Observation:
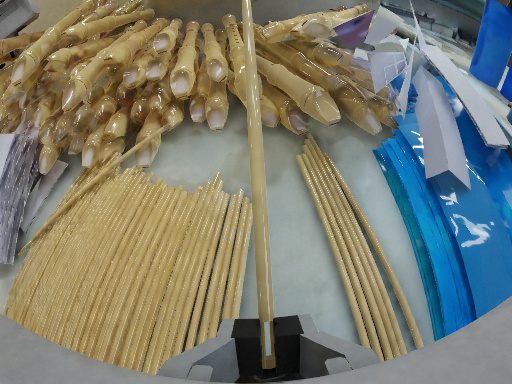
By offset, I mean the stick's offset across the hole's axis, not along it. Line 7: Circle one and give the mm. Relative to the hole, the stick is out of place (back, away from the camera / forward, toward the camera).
Forward, toward the camera, 1.9 mm
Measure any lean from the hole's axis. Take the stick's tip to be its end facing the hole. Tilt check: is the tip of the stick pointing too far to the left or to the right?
left
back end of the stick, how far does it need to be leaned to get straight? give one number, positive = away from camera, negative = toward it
-4°
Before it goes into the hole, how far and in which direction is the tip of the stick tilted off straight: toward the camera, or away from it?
4° toward the camera
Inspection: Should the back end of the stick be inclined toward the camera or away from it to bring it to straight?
The back end should be inclined 4° toward the camera.
